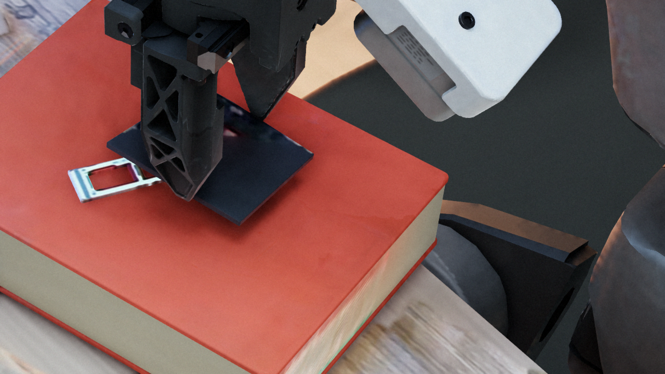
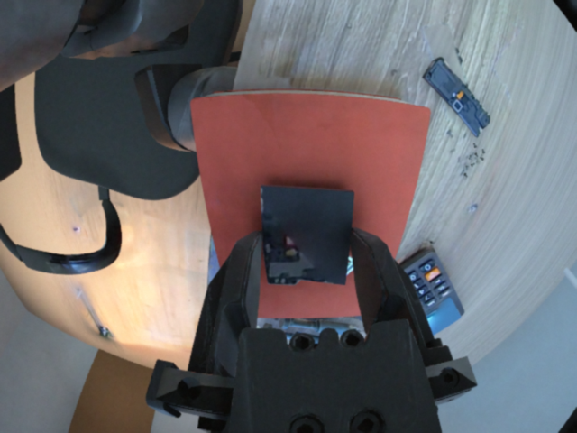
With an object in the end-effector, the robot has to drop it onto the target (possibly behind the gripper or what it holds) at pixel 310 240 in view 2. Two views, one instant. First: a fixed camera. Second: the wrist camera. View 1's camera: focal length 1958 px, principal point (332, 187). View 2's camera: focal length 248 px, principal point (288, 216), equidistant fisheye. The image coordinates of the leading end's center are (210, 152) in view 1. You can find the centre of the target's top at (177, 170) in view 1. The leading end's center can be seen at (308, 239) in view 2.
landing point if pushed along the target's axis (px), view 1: (209, 180)

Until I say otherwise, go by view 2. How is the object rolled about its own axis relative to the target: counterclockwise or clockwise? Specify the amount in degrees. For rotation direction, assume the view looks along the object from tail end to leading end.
0.8° clockwise
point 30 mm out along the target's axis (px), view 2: (315, 278)
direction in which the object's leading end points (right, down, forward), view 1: [-0.17, 0.62, 0.77]
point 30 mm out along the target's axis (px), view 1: (178, 112)
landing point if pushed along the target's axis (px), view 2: (306, 223)

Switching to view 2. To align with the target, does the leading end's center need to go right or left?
right

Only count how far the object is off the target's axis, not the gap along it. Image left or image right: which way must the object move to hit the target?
Image right

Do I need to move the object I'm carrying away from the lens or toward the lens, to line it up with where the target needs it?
I need to move it away from the lens.

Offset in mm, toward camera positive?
12.4 mm

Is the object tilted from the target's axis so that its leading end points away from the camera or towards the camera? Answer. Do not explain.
away

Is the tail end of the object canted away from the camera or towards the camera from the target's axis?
towards
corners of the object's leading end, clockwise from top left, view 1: (106, 146), (183, 74), (313, 157), (240, 234)

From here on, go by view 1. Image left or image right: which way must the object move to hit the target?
Image left

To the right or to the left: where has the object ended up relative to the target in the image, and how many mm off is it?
To the right, 11.6 mm
